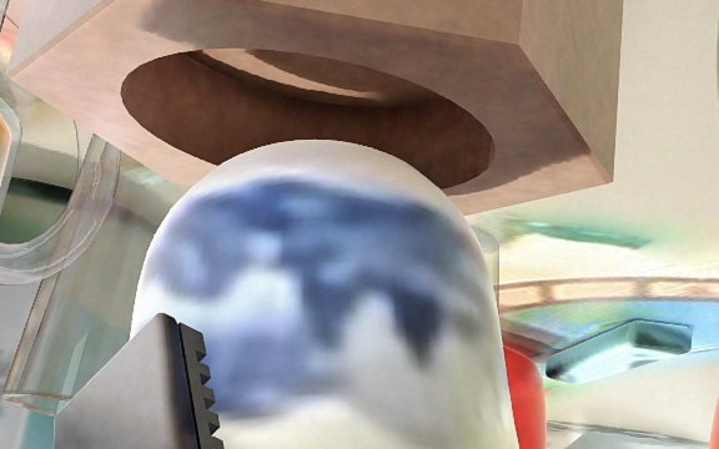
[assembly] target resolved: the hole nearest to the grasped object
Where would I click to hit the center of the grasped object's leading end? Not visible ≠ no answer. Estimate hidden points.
(314, 204)
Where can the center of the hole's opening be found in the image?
(305, 131)
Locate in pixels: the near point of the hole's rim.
(316, 55)
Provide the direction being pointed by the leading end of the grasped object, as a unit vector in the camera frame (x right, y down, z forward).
[0.02, -0.76, 0.65]
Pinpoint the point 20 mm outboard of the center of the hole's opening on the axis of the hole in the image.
(284, 247)
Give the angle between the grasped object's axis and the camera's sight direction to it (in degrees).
57°
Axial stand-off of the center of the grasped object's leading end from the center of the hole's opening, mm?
8 mm
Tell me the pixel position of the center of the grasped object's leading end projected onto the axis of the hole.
(297, 176)
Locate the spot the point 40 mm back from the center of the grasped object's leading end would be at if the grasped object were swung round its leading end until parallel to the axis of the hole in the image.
(274, 443)
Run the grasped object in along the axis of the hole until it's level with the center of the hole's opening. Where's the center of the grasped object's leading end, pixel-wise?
(321, 161)
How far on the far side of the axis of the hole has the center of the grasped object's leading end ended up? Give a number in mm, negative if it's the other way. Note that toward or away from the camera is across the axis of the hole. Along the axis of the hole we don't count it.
+14
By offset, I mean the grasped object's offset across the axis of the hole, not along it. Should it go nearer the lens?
Yes
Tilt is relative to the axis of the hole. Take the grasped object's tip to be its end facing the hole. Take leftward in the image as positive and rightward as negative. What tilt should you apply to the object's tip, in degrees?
-8°
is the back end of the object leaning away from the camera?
no
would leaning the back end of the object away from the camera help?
yes
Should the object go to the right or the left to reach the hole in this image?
The left
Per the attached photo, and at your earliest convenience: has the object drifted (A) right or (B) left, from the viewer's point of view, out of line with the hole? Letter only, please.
A
